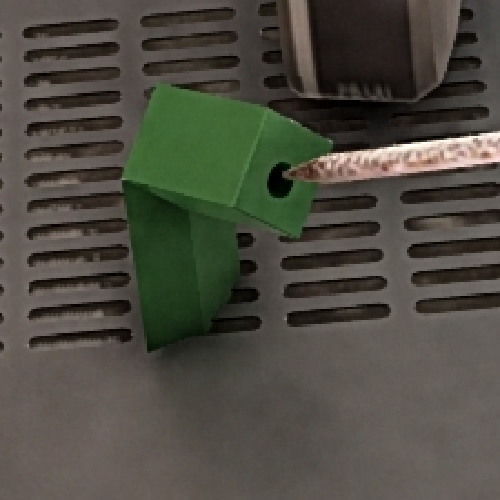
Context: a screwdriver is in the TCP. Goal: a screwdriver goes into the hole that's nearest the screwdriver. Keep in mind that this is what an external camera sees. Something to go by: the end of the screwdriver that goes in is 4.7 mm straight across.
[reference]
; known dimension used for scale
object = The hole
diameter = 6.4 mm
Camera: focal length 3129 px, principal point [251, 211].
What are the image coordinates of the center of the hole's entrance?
[280, 180]

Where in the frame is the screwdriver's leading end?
[284, 174]

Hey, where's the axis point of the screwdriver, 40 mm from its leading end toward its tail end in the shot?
[477, 149]

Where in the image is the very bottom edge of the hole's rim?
[276, 199]

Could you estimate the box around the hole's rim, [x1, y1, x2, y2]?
[267, 162, 294, 199]

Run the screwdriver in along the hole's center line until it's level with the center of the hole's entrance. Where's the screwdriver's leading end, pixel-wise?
[276, 172]

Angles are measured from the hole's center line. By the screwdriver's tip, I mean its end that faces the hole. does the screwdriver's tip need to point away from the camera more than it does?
yes

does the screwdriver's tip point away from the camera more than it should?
no

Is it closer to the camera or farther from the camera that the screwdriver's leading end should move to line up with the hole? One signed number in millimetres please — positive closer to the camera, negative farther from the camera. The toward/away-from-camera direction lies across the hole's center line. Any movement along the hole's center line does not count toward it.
-1

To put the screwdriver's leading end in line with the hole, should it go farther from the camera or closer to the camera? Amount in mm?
Farther, 1 mm

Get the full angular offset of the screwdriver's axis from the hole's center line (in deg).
17 degrees
